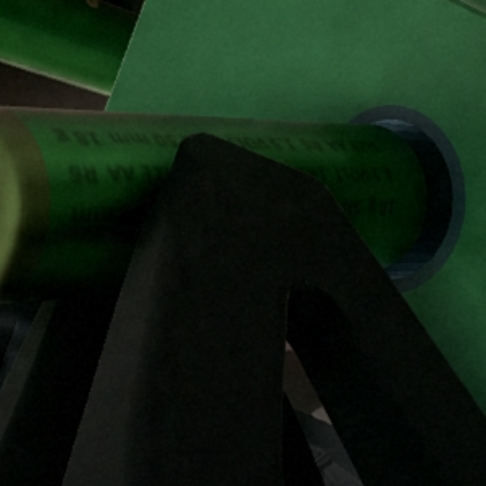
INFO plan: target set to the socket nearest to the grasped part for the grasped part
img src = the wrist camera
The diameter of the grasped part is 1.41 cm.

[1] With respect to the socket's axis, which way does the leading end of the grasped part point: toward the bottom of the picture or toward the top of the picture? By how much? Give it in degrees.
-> Up, 1.9°
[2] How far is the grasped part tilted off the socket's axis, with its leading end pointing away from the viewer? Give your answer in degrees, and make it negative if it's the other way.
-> +1.2
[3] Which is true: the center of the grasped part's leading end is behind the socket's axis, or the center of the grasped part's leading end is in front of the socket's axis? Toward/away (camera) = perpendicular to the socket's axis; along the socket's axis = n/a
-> Behind
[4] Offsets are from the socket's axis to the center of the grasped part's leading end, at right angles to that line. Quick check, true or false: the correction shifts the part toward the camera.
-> True
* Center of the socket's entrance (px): [387, 199]
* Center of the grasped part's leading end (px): [371, 197]
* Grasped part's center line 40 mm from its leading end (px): [51, 203]
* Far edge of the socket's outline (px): [325, 196]
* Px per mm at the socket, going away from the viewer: 8.2
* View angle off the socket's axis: 37.2°
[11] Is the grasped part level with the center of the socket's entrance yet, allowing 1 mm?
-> Yes
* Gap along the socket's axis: 0.4 mm
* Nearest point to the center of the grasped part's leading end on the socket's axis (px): [384, 198]
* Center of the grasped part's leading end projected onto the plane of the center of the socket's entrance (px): [374, 197]
